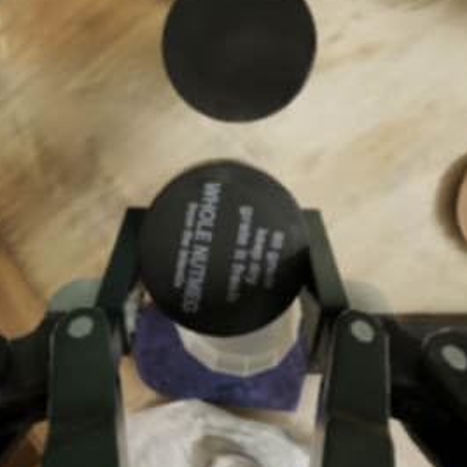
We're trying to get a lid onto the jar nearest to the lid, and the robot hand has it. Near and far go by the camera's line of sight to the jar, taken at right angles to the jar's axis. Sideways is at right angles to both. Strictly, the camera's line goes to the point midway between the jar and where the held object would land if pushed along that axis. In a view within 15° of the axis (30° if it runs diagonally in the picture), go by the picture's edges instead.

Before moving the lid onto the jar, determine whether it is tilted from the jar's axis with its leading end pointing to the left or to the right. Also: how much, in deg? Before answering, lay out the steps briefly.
Leading end at (223, 237)
10 mm back along its center line: (224, 247)
If it were straight, that would be at (217, 248)
The difference has a component of 6.2 px to the right
At about 3.42 px/mm, that's 6.2 / 3.42 = 1.8 mm
Its rear end leans asin(1.8 / 10) = 10° that way, so its leading end points to the left
Answer: Left, 10°
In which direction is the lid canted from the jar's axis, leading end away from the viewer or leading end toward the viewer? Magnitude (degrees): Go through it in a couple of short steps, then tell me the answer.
Leading end at (223, 237)
10 mm back along its center line: (224, 247)
If it were straight, that would be at (217, 248)
The difference has a component of 3.3 px toward the viewer
At about 3.29 px/mm, that's 3.3 / 3.29 = 1.0 mm
Its rear end leans asin(1.0 / 10) = 6° that way, so its leading end points away from the viewer
Answer: Away, 6°
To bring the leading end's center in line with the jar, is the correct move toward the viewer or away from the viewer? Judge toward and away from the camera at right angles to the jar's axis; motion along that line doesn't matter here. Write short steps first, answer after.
Leading end at (223, 237), jar at (235, 315)
Gap along the axis ≈ 8.6 mm
Pushed straight on, it lands at (228, 228)
Its miss has a component of 76.4 px toward the viewer
Scale that way ≈ 2.81 px/mm
Offset = 76.4 / 2.81 = 27.2 mm
Answer: Away
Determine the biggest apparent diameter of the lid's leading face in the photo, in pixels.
158 px
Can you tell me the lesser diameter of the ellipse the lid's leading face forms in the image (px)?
156 px
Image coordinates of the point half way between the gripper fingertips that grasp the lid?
(224, 223)
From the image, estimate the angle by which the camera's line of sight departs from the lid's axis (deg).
17°
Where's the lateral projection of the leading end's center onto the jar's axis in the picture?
(231, 329)
